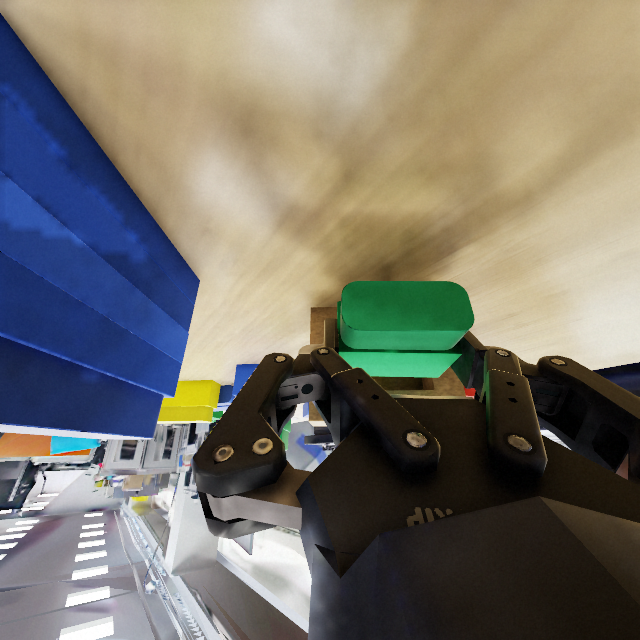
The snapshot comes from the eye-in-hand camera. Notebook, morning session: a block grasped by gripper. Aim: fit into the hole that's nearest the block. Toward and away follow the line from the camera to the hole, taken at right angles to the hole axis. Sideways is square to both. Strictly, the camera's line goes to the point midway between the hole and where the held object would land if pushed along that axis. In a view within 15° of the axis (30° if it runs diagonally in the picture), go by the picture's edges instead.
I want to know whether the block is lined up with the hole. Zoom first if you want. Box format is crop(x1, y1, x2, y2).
crop(280, 240, 470, 430)
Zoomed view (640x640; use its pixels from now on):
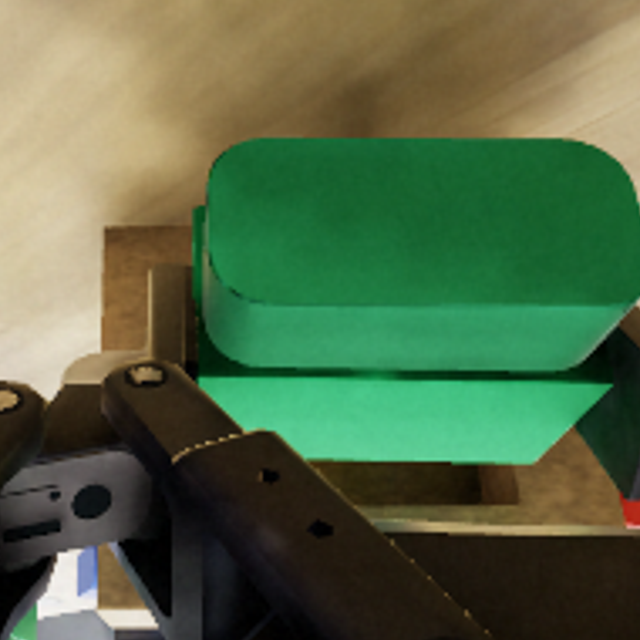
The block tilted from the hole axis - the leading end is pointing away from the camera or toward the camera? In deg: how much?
Toward, 4°
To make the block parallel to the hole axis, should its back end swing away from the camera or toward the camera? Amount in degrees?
Toward, 4°
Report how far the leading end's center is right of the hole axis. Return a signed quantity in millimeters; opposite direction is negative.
-2.0
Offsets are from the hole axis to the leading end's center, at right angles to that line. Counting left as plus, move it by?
-2.0 mm
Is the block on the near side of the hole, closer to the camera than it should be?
No
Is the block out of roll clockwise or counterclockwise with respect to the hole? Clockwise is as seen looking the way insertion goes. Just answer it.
Clockwise
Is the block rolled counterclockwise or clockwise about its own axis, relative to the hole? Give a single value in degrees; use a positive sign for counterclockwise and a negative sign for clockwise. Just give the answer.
-2
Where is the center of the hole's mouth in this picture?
x=344, y=425
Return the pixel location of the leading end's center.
x=354, y=381
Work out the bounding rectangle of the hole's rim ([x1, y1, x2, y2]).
[184, 347, 521, 509]
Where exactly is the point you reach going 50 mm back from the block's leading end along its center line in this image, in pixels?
x=410, y=248
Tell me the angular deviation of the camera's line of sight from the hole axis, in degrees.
19°
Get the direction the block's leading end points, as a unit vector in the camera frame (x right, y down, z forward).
[0.04, 0.50, 0.87]
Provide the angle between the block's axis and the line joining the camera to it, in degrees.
25°
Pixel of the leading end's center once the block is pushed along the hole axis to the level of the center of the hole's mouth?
x=343, y=405
